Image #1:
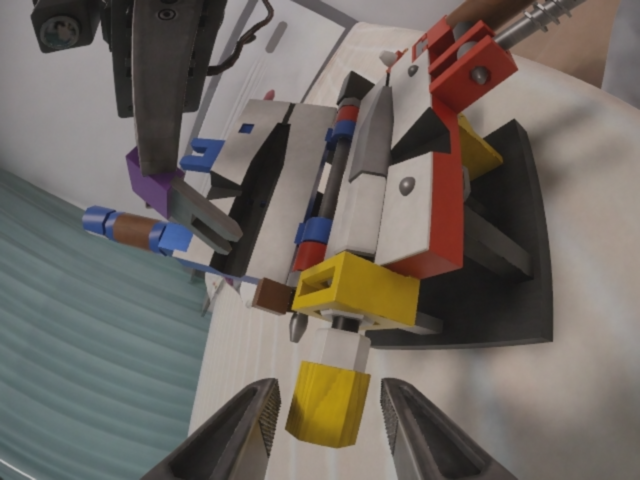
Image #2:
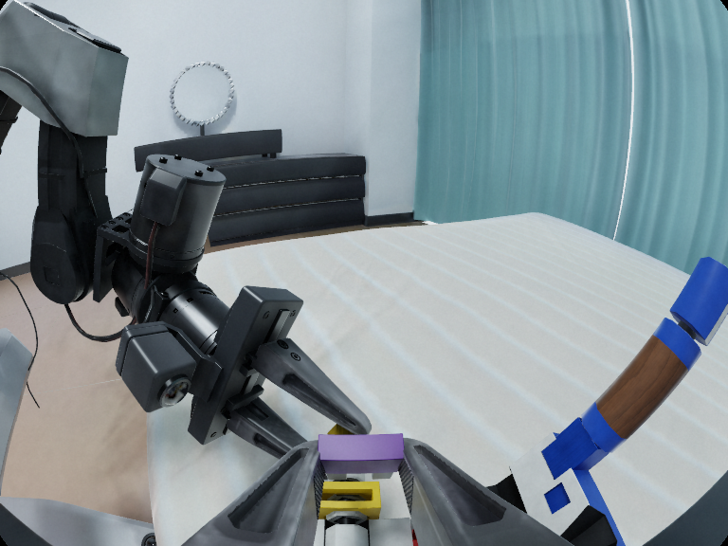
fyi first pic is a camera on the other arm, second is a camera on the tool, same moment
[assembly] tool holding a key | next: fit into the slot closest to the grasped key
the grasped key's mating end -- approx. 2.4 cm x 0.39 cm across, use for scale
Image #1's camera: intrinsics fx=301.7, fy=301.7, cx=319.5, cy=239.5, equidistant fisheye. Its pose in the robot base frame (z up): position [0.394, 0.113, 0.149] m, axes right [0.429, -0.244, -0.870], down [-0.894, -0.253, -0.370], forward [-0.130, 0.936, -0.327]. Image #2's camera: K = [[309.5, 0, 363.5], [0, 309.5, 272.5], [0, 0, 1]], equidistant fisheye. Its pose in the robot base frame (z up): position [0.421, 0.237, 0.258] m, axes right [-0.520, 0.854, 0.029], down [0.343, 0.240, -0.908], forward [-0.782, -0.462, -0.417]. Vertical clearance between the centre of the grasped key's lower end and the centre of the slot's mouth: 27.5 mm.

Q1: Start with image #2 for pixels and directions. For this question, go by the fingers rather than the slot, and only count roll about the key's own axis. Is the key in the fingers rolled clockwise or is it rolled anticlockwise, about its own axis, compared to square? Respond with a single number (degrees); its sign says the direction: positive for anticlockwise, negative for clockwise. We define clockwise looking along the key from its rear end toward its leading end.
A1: 0
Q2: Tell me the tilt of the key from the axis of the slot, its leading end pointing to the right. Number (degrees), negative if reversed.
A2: 0
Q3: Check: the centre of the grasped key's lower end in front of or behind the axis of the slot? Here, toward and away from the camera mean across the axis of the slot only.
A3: In front
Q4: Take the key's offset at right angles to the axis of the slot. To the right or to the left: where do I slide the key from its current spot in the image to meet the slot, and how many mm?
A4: To the left, 6 mm
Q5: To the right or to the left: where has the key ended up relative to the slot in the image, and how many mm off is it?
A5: To the right, 6 mm
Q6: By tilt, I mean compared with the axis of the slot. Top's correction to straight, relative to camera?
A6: 16° away from the camera.
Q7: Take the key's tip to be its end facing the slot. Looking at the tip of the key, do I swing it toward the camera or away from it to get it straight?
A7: Toward
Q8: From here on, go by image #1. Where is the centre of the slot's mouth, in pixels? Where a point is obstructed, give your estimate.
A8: (314, 283)
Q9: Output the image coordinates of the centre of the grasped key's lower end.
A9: (234, 245)
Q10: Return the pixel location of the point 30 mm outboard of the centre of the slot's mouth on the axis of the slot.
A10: (225, 249)
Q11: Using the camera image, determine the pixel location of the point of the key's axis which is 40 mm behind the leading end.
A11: (141, 171)
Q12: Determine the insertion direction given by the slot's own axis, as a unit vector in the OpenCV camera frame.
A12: [0.87, 0.37, 0.33]
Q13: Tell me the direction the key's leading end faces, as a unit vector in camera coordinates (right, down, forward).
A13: [0.77, 0.60, 0.21]
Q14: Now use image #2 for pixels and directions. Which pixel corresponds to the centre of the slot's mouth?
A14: (346, 495)
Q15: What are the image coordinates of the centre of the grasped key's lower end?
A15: (359, 476)
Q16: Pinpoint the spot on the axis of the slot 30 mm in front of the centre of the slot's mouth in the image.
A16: (345, 466)
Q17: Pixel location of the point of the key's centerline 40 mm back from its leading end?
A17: (361, 449)
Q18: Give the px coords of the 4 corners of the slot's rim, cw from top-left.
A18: (320, 488), (372, 489), (373, 500), (319, 500)
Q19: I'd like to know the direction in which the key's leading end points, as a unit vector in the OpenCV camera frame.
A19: [-0.03, 0.76, 0.65]
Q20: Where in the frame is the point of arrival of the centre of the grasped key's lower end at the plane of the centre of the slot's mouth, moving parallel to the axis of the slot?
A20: (358, 501)
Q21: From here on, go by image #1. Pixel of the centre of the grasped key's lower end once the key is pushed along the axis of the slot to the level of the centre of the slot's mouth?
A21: (310, 275)
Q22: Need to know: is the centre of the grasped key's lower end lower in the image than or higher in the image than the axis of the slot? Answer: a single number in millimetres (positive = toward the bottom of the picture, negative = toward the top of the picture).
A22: -2
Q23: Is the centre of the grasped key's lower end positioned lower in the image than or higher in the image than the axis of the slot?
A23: Higher
